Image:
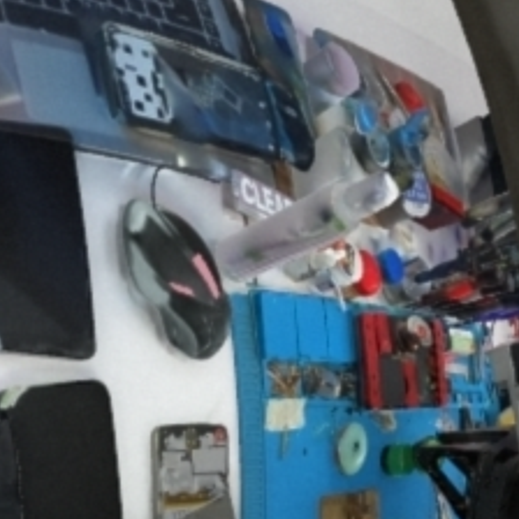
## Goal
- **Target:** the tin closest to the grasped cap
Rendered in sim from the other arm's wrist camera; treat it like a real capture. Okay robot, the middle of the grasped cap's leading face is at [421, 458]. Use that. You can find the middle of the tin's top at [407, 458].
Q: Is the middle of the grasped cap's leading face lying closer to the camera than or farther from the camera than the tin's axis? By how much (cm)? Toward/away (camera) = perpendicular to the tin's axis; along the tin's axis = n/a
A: Can't tell exactly from this view: probably between 0.20 cm farther and 1.90 cm farther. A closer look or another angle would help.
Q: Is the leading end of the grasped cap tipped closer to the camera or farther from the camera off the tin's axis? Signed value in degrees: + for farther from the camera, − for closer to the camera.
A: 5
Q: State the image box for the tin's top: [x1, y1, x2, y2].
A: [400, 442, 415, 475]
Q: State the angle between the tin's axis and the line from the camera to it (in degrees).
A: 56°
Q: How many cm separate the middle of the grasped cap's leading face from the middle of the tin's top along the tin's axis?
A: Hard to tell from this far: probably 0.00 to 3.70 cm. A closer look would settle it.
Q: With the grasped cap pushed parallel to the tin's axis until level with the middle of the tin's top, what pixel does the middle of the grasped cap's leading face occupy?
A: [413, 459]
